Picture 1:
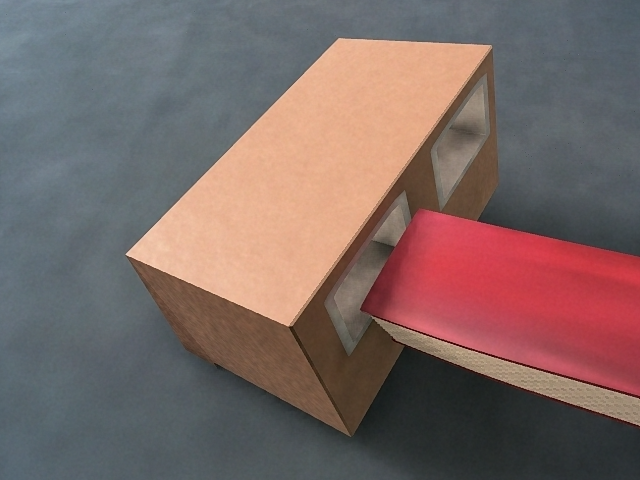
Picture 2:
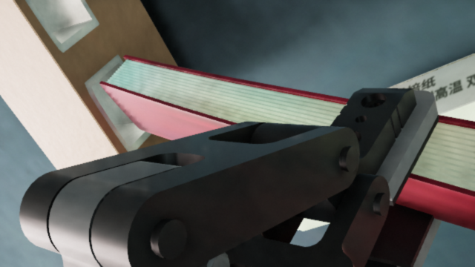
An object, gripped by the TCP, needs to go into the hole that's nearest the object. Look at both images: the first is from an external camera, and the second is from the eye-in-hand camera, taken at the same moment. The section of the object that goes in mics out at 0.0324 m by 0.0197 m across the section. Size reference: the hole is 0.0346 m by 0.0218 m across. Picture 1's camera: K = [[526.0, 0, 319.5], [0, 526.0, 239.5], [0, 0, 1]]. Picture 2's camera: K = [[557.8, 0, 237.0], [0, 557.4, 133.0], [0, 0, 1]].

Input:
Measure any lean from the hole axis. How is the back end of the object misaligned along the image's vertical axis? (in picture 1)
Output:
Tilted up
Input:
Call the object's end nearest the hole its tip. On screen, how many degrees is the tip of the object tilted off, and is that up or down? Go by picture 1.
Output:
2°, down
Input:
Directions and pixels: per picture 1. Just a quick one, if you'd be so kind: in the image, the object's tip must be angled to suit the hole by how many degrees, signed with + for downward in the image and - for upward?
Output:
-2°
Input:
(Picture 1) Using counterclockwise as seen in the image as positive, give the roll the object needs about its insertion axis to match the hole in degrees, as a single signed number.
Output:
-12
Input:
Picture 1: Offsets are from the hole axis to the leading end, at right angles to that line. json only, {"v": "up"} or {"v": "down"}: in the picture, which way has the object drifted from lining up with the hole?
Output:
{"v": "up"}
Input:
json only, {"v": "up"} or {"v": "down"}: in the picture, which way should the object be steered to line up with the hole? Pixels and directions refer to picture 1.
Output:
{"v": "down"}
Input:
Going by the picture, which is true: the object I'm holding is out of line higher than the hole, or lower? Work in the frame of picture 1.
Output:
higher
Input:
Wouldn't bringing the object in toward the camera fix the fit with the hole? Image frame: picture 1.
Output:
Yes
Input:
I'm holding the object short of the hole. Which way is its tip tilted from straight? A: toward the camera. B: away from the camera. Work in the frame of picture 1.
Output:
B
